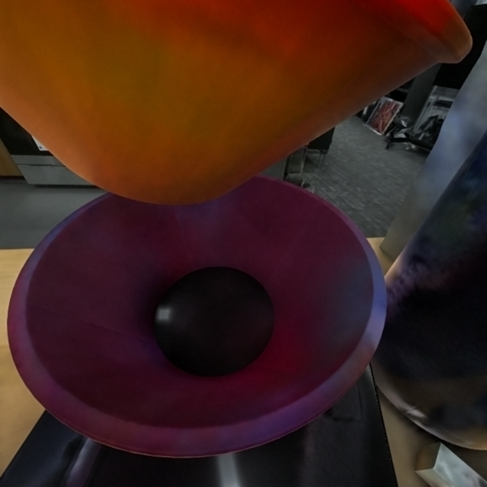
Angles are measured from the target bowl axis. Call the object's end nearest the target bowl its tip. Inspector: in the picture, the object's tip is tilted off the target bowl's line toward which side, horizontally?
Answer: Left
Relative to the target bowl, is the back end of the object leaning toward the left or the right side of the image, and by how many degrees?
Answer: Toward the right side, 15 degrees
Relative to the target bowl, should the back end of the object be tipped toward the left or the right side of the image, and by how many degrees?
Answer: Toward the left side, 15 degrees
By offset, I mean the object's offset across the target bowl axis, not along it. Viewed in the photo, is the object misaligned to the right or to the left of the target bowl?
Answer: Left
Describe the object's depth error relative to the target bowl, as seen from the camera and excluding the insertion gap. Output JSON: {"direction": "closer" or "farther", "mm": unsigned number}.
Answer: {"direction": "farther", "mm": 25.9}
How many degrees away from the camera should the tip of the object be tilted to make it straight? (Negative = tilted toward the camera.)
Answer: -15°
